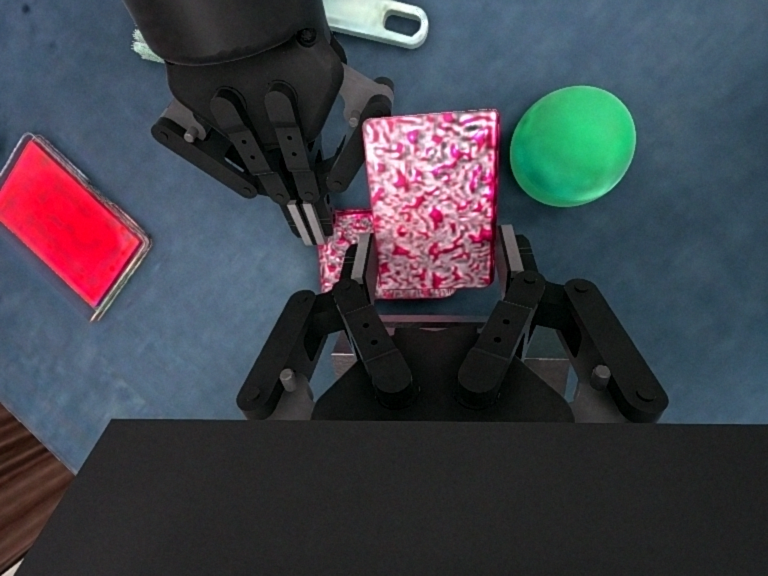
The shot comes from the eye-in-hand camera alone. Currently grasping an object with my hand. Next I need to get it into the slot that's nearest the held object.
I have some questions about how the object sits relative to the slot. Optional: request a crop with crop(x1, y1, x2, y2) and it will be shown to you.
crop(250, 30, 630, 410)
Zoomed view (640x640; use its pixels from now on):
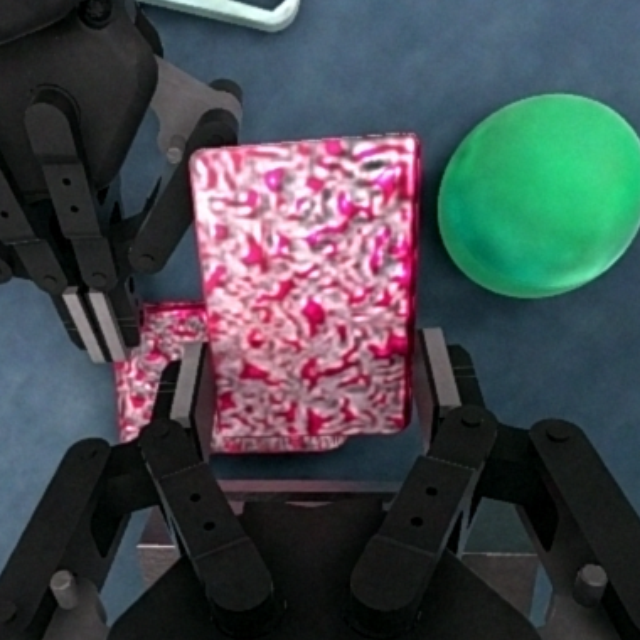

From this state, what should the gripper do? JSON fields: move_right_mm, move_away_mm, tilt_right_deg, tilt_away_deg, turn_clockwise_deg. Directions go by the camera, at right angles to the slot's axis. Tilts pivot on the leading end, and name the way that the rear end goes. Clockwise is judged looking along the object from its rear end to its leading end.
{"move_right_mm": -4.3, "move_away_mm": 1.7, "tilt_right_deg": 0, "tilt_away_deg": 0, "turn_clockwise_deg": 2}

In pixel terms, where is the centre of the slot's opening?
(304, 496)

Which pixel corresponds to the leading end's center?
(314, 435)

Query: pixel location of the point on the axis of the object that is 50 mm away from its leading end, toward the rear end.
(309, 285)

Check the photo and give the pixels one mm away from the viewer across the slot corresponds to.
1.7

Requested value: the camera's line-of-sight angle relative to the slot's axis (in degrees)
55 deg

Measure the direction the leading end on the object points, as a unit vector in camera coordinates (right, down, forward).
[0.10, 0.86, 0.50]

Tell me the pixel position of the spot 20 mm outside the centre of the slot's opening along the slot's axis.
(301, 446)

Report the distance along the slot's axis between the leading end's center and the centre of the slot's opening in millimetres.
25.2 mm

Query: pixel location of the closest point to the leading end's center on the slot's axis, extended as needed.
(301, 433)

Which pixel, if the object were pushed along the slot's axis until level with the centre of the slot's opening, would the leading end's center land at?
(316, 499)

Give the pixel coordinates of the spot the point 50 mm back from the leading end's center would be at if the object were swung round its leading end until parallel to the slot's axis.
(309, 285)
